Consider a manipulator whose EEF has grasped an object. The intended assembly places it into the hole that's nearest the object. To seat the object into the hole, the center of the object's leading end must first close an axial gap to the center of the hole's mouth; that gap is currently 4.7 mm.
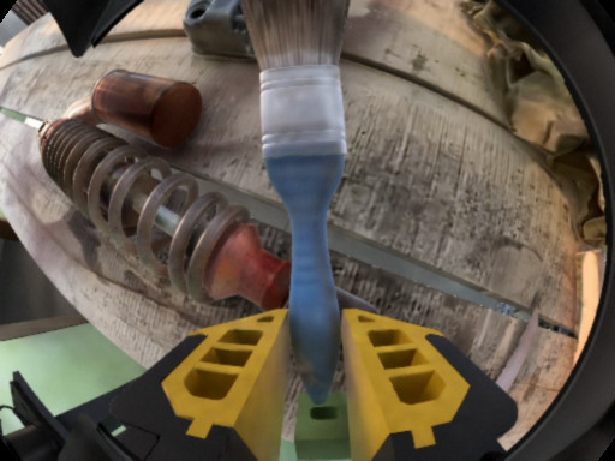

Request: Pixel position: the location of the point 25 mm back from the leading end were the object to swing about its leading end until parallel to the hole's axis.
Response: (317, 365)
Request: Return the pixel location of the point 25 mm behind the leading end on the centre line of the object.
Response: (316, 363)
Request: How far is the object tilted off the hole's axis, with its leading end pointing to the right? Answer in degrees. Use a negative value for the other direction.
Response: 1.1
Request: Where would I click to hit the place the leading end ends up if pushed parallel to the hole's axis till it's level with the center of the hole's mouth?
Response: (319, 410)
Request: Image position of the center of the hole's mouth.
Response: (324, 412)
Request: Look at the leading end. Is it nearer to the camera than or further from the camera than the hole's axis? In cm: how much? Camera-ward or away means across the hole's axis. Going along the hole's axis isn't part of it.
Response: further, 0.18 cm
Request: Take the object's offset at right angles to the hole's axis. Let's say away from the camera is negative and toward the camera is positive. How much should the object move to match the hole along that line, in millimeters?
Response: +1.8 mm
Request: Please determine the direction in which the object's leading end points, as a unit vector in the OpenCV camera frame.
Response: [0.06, 0.99, 0.13]
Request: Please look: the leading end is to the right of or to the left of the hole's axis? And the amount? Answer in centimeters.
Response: left, 0.26 cm
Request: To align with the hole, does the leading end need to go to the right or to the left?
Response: right
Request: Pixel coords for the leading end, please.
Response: (319, 404)
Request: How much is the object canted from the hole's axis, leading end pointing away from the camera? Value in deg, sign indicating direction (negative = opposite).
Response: -3.9
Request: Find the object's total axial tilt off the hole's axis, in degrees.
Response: 4.1 deg
